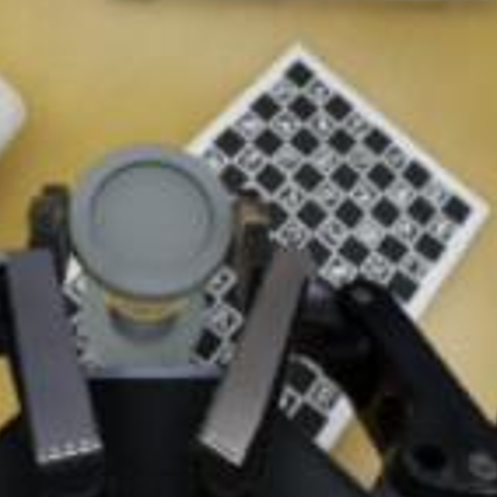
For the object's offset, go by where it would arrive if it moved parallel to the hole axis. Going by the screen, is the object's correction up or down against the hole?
The correction is up on the screen.
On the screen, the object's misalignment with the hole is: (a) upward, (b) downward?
(b) downward
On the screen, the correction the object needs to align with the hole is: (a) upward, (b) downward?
(a) upward
